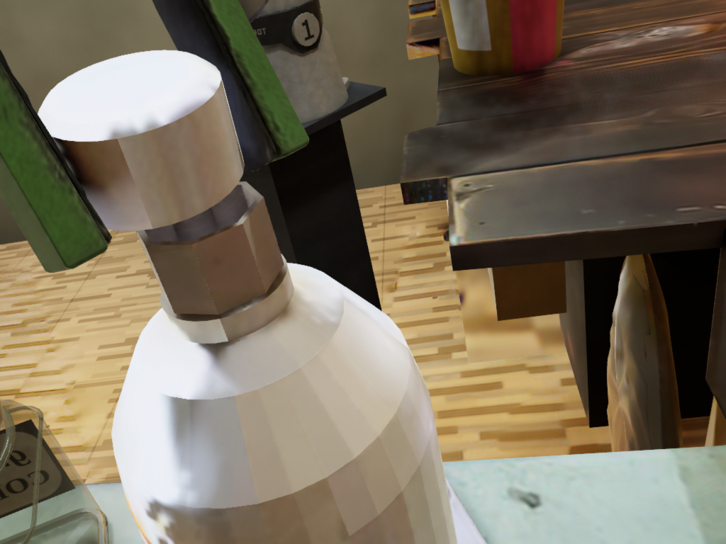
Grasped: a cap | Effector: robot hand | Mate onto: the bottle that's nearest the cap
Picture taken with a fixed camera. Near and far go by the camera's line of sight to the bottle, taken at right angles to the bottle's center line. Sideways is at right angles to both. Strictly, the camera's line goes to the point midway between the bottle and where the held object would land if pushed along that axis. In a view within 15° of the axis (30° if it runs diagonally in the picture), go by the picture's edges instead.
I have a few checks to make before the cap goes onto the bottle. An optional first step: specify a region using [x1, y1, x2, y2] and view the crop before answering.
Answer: [70, 30, 380, 340]
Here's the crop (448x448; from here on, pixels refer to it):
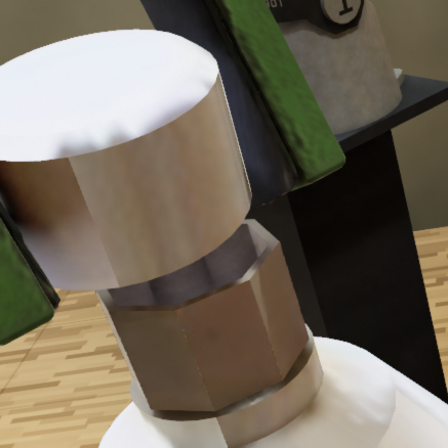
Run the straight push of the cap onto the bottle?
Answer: No. Swing the cap's tail end 8° away from the viewer, pivoting on its bottom. Move the cap 5 mm to the right and 1 mm away from the viewer. Then slide it straight on.
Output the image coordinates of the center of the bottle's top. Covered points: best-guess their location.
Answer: [185, 262]
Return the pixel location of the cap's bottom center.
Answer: [132, 217]
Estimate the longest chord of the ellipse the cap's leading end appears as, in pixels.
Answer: 248 px
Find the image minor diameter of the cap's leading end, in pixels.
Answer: 119 px
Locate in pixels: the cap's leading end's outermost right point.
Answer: [248, 182]
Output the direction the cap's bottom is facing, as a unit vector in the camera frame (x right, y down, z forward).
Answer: [0.12, 0.75, 0.65]
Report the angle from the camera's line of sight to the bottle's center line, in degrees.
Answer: 66°
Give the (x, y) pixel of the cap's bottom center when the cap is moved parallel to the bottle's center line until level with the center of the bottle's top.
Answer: [155, 276]
